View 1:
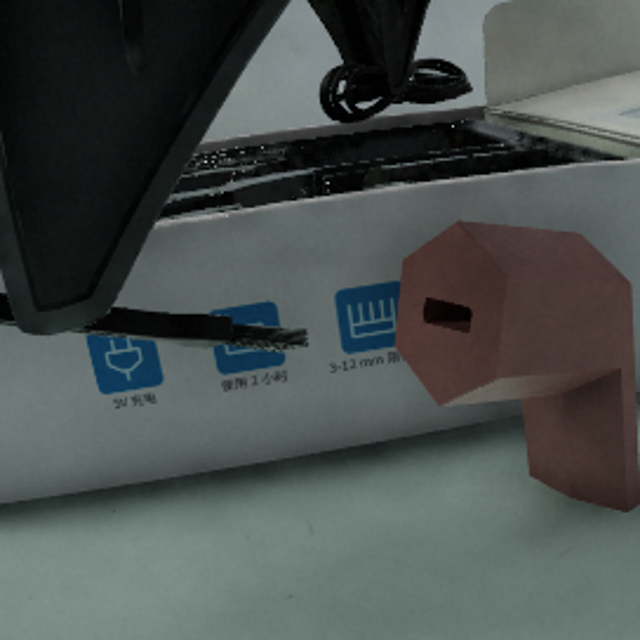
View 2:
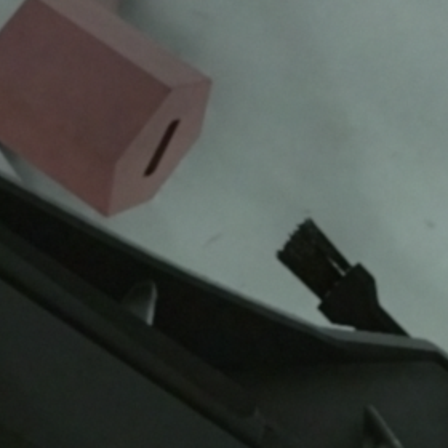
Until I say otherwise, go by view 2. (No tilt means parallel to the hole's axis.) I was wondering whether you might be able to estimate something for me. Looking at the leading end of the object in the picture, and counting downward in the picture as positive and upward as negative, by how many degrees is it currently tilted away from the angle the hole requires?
-11°
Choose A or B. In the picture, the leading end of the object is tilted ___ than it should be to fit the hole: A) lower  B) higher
B
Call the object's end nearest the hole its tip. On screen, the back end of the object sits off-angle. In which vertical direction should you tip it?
Up
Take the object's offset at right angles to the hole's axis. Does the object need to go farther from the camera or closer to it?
Closer to the camera, by 4.4 mm.
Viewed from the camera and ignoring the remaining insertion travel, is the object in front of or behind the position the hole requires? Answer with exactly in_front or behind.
behind
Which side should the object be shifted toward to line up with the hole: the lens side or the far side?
the lens side
